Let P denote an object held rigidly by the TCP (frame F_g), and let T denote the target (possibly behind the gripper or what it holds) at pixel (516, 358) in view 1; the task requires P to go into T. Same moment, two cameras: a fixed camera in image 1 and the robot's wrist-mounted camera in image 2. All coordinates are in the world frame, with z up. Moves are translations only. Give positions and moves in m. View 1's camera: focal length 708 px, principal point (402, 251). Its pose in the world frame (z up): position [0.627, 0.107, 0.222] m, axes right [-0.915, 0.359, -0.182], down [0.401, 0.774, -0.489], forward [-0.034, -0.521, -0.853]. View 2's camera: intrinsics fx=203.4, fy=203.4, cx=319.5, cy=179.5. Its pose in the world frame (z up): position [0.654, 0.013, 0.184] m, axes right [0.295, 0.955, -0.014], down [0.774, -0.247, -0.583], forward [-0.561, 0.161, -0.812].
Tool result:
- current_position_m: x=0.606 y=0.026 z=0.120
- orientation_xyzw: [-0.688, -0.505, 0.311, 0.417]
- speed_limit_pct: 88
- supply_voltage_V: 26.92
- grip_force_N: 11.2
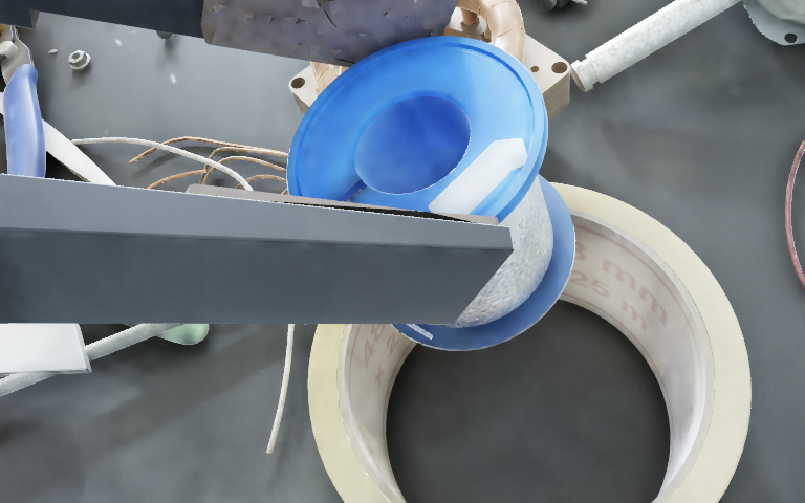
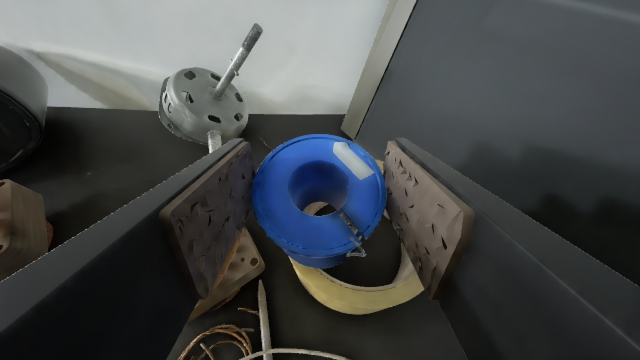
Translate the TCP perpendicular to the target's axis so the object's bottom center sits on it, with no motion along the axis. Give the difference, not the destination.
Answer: x=0.000 y=0.026 z=0.000
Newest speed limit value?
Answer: 88%
